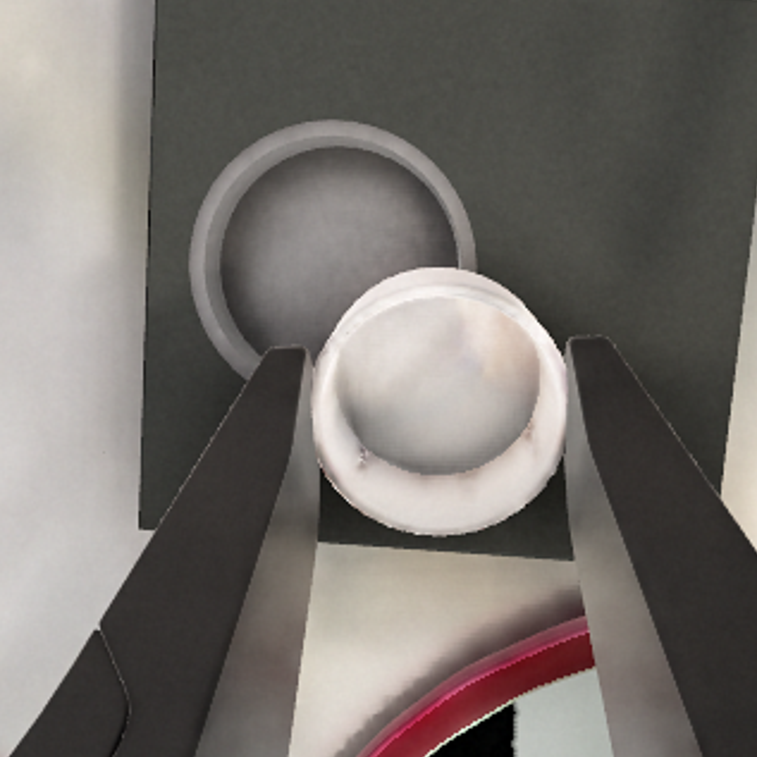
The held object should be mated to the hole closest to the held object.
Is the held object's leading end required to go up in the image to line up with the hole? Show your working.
Leading end at [437, 377], hole at [332, 268]
Gap along the axis ≈ 6.9 mm
Pushed straight in, it lands at [436, 371]
Its miss has a component of 102.9 px down in the image
Scale that way ≈ 7.8 px/mm
Offset = 102.9 / 7.8 = 13.2 mm
=> Yes

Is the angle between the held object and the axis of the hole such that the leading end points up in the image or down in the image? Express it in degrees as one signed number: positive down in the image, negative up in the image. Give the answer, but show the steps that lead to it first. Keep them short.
Leading end at [437, 377]
10 mm back along its center line: [438, 403]
If it were straight, that would be at [439, 387]
The difference has a component of 15.7 px down in the image
At about 8.98 px/mm, that's 15.7 / 8.98 = 1.7 mm
Its rear end leans asin(1.7 / 10) = 10° that way, so its leading end points up in the image
=> -10

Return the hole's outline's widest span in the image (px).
261 px

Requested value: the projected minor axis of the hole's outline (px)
255 px

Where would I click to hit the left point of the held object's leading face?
[325, 377]

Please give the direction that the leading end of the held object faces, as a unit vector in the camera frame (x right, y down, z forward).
[0.01, -0.30, 0.95]

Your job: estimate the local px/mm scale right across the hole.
7.8

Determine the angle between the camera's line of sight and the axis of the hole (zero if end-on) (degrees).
6°

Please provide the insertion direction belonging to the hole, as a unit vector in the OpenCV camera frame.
[0.01, -0.13, 0.99]

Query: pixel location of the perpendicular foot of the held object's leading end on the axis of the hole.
[326, 267]
